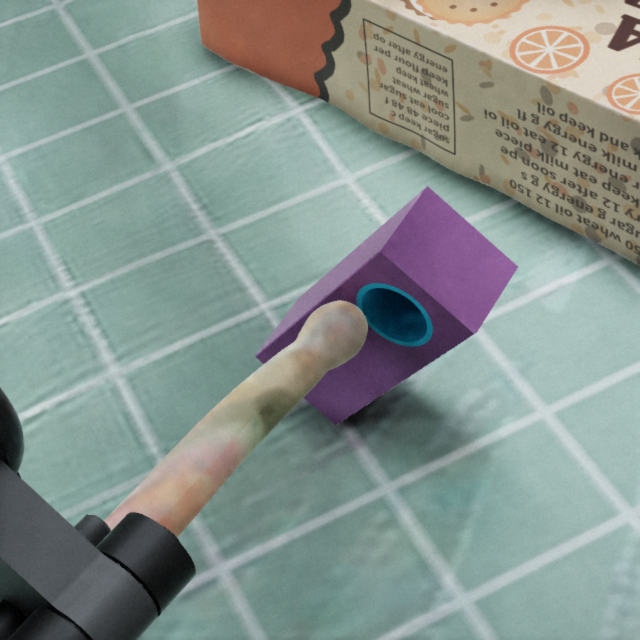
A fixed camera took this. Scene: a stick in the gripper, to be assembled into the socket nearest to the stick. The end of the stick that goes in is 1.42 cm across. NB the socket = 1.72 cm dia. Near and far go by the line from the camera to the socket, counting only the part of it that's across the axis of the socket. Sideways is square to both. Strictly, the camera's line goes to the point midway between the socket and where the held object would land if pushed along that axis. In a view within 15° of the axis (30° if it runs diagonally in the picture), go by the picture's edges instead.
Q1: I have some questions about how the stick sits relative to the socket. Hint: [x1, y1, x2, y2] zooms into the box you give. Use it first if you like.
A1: [230, 220, 520, 510]
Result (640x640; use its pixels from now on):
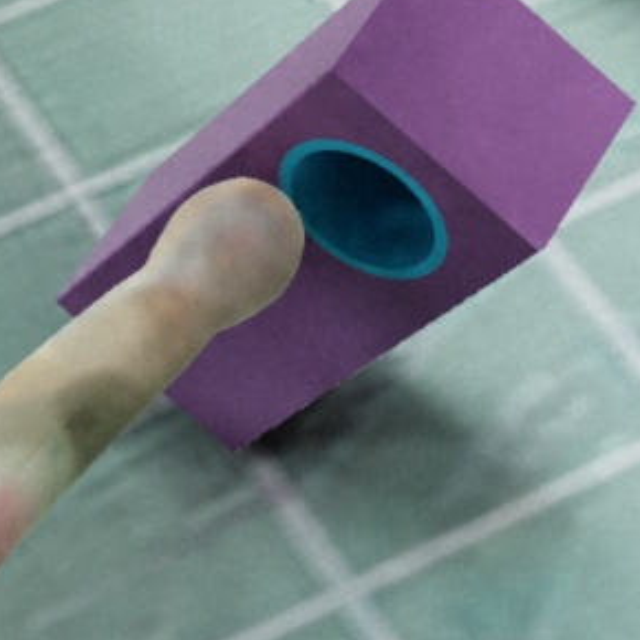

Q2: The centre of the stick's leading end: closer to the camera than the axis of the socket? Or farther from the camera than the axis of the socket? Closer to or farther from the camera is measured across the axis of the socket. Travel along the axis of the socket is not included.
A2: farther

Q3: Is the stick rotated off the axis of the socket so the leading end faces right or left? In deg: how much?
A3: 7 degrees right

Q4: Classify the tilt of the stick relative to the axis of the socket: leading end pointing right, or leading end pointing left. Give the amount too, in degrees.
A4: 7 degrees right

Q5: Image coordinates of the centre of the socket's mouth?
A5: [362, 210]

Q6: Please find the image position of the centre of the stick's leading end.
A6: [278, 201]

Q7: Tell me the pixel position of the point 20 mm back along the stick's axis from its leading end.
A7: [168, 318]

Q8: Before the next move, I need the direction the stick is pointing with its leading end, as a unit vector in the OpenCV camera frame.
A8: [0.59, -0.61, 0.52]

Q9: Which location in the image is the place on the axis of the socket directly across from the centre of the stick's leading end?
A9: [352, 223]

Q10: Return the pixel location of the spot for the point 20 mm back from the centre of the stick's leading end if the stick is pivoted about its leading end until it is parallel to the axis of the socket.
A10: [187, 329]
